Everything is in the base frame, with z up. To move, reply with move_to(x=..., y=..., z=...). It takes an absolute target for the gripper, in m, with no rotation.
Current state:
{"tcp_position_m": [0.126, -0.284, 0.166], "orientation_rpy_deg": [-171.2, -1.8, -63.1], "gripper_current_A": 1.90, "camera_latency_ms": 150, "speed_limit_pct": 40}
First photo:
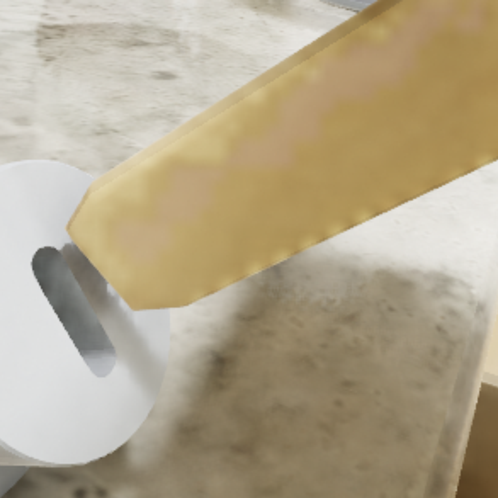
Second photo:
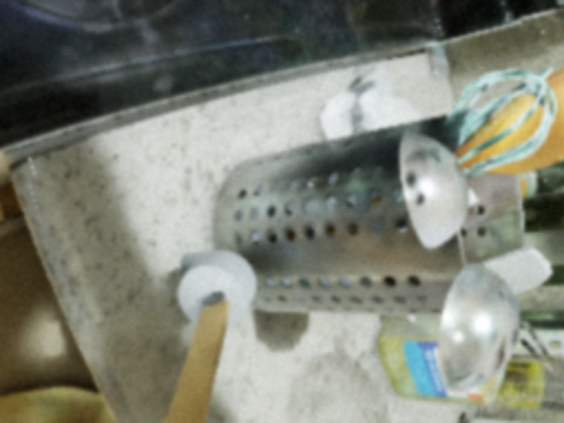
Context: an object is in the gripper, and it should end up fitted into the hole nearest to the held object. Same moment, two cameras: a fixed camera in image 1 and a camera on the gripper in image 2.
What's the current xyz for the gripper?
[0.126, -0.284, 0.166]
